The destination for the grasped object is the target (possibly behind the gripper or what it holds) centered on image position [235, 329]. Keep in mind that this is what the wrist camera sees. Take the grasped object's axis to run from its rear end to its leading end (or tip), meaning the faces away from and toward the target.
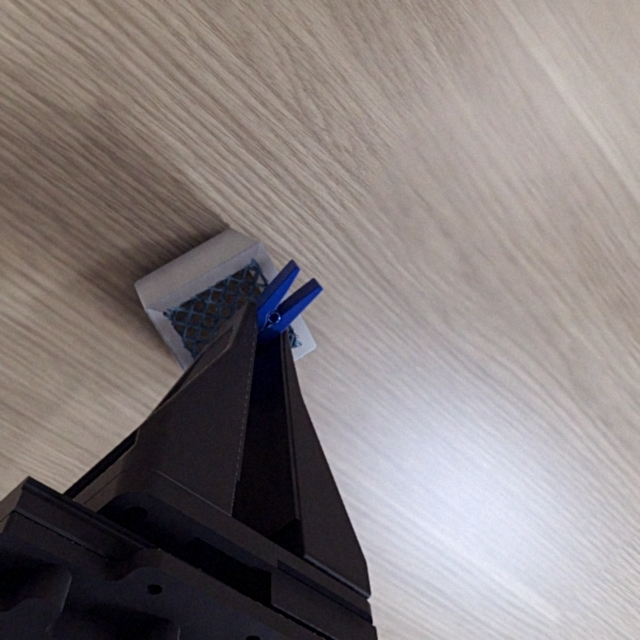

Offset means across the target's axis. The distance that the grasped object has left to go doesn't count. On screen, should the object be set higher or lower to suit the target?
lower

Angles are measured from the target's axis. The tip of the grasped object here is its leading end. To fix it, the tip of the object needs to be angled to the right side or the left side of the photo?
It needs to be angled to the left side.

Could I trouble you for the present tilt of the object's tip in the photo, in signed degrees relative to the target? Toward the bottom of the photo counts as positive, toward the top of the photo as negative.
-7°

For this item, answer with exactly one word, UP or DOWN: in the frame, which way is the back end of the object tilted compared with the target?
DOWN

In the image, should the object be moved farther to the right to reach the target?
No
